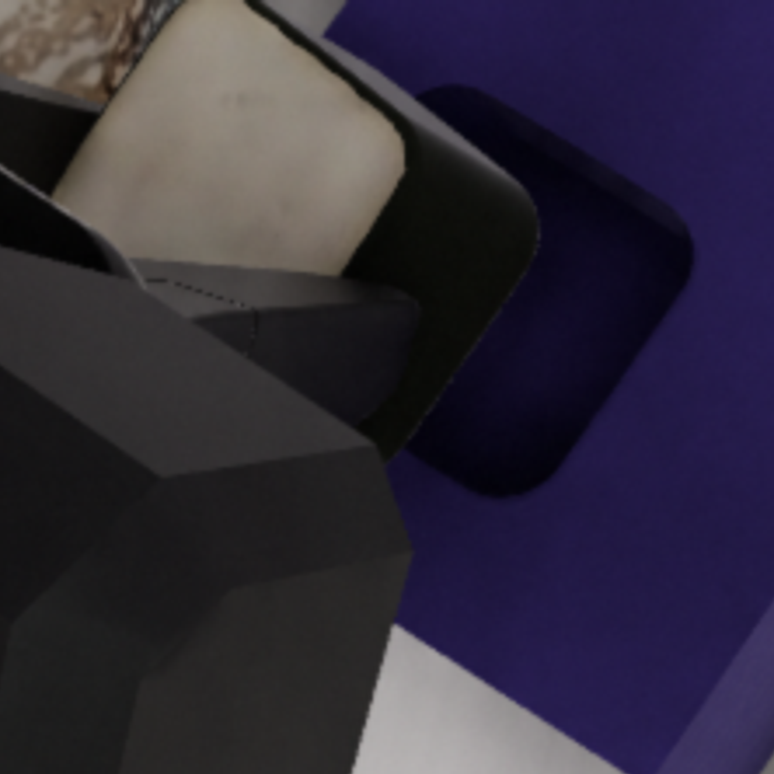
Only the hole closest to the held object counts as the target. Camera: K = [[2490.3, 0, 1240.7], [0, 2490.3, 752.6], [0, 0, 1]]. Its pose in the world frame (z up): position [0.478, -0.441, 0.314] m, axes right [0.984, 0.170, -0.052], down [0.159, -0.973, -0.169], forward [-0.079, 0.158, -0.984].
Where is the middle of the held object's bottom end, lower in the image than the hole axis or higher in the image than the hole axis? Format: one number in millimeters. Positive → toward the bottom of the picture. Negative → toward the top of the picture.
0.9

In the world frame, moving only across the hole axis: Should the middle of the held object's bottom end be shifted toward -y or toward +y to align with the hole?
+y

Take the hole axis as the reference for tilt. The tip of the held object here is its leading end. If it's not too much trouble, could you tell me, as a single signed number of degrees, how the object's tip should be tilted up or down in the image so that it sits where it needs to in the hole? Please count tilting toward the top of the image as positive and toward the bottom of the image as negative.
-1.7°

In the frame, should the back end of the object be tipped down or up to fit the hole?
up

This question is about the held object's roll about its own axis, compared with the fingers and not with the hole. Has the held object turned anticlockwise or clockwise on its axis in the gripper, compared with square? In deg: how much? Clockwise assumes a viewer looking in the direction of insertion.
clockwise, 5.8 deg

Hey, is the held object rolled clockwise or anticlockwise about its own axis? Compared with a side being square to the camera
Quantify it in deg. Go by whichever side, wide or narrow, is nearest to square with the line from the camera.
clockwise, 11.3 deg

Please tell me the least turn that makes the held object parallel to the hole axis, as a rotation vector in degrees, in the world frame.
[-4, 14, 0]

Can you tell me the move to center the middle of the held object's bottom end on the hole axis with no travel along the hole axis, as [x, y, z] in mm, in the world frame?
[10.5, 2.8, 0.0]

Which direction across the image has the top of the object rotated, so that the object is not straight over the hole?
Left

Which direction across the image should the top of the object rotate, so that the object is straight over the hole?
Right

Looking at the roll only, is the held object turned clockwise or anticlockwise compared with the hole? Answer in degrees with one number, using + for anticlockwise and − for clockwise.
-6.5

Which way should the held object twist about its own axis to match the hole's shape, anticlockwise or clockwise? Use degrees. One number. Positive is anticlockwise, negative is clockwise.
6.5

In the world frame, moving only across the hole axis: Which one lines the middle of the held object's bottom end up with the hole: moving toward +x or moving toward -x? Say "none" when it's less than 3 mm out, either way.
+x
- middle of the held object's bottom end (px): [356, 269]
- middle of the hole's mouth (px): [476, 287]
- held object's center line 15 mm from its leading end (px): [269, 227]
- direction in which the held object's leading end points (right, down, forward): [0.31, 0.13, 0.94]
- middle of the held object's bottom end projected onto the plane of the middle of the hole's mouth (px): [387, 297]
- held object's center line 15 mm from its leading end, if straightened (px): [302, 220]
